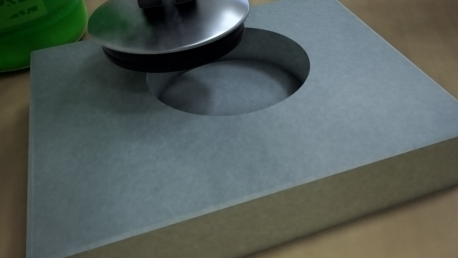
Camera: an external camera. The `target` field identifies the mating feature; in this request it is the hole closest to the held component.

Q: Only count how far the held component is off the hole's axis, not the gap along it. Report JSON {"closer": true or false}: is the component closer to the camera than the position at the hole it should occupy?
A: {"closer": false}
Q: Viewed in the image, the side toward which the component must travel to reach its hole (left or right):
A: Right
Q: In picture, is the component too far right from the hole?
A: No
